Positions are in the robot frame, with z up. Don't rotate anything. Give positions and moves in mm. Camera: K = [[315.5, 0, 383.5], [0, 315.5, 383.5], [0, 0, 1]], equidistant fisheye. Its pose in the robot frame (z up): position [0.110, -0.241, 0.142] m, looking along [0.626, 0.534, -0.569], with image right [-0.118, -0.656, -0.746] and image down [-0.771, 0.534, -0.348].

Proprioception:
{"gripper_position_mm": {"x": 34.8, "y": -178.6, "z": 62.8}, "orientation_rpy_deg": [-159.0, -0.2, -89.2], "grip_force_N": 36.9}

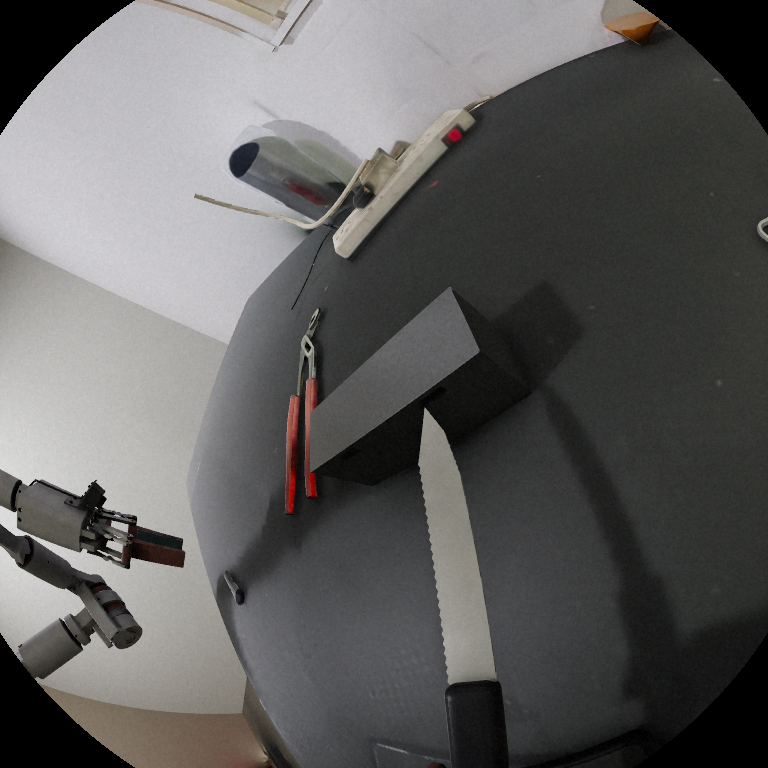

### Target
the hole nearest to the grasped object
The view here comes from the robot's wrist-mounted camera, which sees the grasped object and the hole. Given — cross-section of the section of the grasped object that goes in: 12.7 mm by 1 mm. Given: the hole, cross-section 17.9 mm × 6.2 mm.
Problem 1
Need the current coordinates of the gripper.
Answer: {"x": 34.8, "y": -178.6, "z": 62.8}

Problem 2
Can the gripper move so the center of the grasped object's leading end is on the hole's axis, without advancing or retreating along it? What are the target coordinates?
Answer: {"x": 34.8, "y": -179.0, "z": 58.1}
